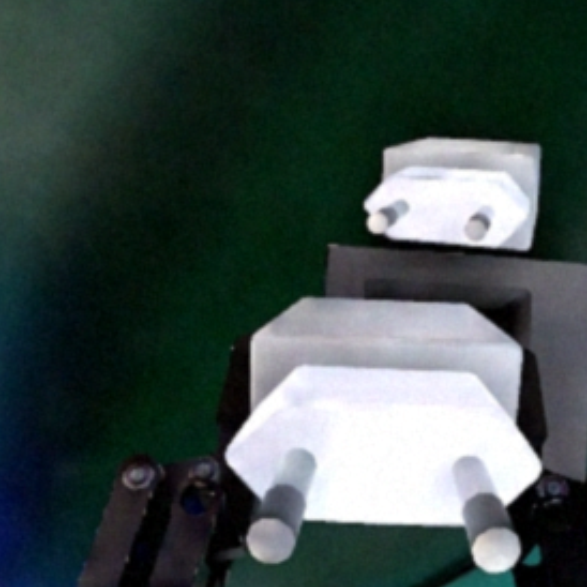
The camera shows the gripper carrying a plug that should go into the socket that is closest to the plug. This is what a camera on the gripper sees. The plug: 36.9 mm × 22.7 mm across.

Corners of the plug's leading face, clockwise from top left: x=300, y=296, x=471, y=303, x=464, y=405, x=297, y=398
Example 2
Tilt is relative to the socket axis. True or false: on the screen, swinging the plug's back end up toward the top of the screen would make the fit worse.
False
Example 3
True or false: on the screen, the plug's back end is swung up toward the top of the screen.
False
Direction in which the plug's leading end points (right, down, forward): [0.04, -0.10, 0.99]
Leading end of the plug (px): x=383, y=352
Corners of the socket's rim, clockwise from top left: x=364, y=277, x=531, y=289, x=527, y=397, x=356, y=387
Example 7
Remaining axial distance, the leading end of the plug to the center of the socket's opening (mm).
Can't tell exactly when looking along the axis: roughly 0 to 11 mm. A side view would settle it.
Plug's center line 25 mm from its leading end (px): x=383, y=379
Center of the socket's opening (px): x=446, y=337
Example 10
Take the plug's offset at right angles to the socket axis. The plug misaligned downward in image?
Yes
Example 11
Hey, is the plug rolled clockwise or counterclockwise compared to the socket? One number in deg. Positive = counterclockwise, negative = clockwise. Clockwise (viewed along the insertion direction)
1
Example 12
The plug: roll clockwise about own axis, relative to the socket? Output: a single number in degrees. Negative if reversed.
-1
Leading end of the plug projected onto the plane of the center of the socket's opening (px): x=383, y=354
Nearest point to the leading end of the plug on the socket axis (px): x=450, y=334
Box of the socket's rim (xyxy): [356, 277, 531, 397]
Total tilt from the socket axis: 14 degrees
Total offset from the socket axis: 15.1 mm
